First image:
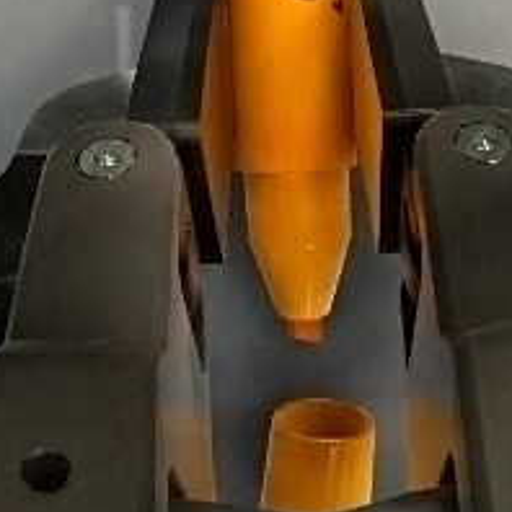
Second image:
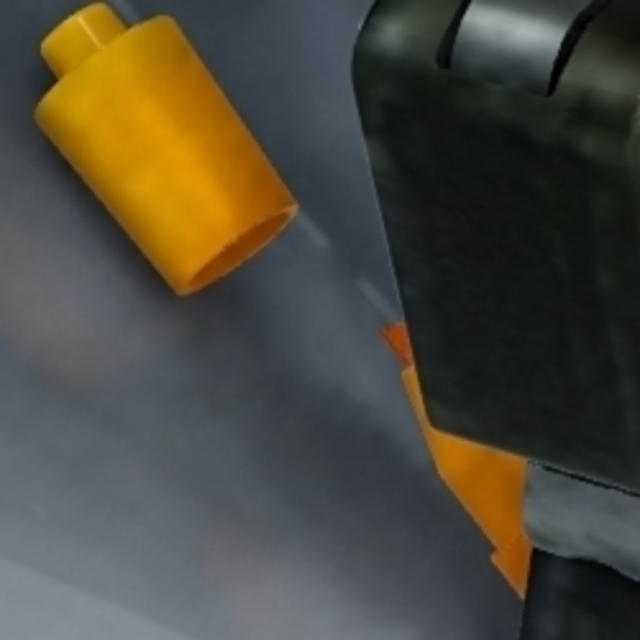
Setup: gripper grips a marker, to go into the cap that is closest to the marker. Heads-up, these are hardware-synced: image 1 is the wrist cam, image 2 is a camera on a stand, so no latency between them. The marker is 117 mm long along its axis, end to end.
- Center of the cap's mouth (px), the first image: (324, 419)
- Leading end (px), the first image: (308, 345)
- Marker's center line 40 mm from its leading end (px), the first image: (294, 66)
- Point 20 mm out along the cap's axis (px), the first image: (334, 304)
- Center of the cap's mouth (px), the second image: (238, 250)
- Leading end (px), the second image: (392, 319)
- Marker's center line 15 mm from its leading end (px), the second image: (481, 430)
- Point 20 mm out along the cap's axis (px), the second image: (349, 400)
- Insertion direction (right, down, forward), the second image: [-0.59, -0.80, 0.09]
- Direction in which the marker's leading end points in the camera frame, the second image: [-0.63, -0.78, -0.04]
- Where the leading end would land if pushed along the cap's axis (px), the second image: (302, 200)
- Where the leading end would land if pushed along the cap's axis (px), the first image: (300, 441)
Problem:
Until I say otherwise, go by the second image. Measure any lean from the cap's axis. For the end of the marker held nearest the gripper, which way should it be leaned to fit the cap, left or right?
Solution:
left
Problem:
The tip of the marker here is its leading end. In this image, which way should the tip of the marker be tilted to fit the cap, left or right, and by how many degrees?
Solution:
Right, 2 degrees
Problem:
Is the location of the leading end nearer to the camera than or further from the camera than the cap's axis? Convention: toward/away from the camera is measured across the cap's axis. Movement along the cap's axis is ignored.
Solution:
Nearer
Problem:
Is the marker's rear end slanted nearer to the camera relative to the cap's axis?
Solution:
No
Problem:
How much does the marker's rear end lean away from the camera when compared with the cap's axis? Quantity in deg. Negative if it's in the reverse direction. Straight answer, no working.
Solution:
7
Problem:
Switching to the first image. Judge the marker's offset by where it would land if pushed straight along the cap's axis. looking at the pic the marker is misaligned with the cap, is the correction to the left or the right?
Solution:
to the right
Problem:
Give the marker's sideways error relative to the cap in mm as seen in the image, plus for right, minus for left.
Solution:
-3.2 mm
